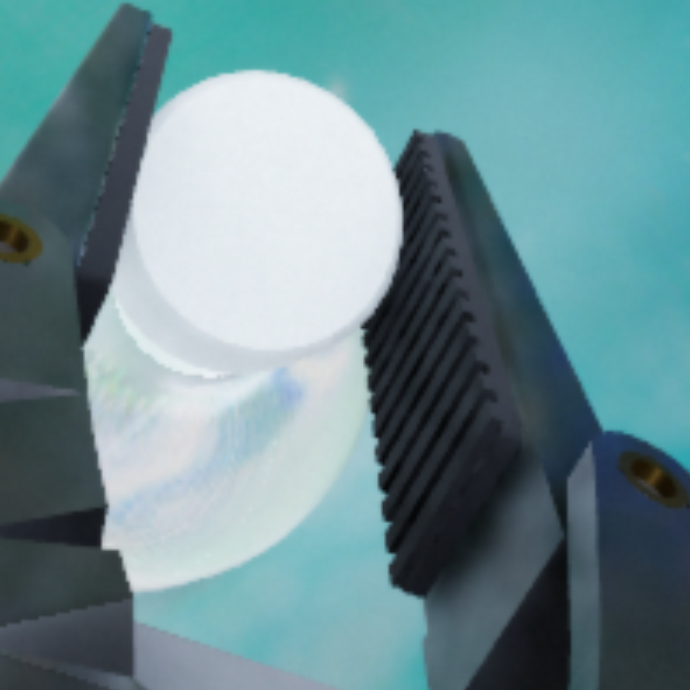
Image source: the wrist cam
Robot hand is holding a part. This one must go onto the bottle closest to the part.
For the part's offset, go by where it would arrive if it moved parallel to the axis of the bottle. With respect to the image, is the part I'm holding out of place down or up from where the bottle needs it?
down
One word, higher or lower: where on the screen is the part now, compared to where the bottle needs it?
lower
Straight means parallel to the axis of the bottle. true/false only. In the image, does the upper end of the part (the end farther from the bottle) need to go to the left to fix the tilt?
true
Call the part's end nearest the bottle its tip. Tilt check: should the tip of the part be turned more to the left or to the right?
right
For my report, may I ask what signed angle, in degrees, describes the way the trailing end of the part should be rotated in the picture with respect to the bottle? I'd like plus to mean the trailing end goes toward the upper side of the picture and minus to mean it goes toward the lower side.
+7°
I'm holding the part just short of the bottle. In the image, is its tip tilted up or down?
Up
